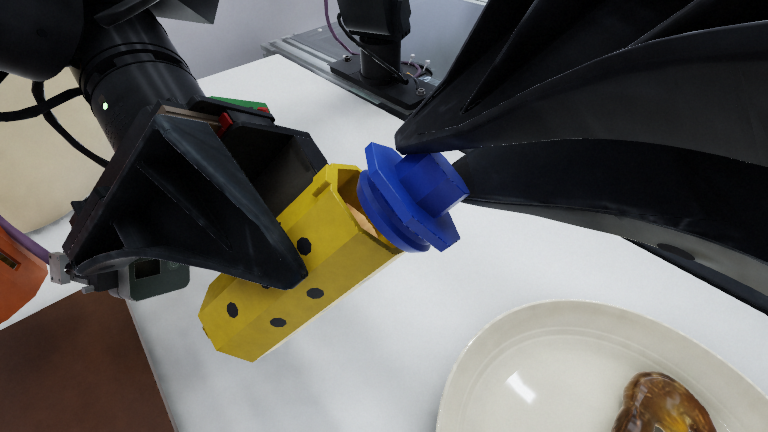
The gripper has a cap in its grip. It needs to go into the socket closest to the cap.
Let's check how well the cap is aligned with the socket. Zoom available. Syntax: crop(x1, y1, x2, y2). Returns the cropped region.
crop(270, 130, 500, 360)
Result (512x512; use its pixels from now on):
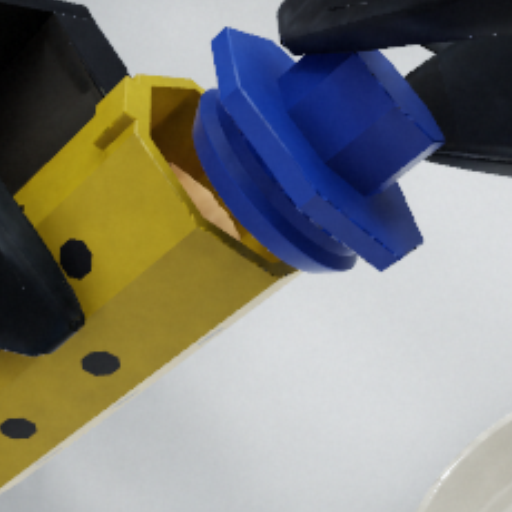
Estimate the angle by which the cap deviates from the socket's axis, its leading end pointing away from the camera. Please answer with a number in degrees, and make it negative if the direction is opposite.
-2.2
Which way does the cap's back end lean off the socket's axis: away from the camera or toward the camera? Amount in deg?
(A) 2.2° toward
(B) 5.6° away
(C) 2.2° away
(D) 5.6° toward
C
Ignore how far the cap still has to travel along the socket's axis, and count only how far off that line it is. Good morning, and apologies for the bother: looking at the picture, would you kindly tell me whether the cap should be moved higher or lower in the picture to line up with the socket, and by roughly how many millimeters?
Higher, by 6.8 mm
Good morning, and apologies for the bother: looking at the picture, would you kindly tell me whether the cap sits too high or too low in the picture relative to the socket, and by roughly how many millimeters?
Too low, by 6.8 mm
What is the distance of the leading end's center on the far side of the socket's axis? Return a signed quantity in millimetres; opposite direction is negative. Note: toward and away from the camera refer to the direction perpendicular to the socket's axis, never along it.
-10.9
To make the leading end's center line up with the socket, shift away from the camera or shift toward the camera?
away
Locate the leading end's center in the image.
[264, 191]
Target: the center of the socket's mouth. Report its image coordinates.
[231, 169]
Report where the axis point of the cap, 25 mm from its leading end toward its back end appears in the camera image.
[375, 98]
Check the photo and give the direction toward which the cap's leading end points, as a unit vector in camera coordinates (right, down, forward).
[-0.72, 0.60, 0.36]
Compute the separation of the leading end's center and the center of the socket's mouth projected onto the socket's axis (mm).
6.9 mm
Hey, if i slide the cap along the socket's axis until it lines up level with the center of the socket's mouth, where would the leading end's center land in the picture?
[236, 214]
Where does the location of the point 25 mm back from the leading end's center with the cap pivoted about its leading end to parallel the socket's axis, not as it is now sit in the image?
[375, 100]
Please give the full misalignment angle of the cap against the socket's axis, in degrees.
2.2°
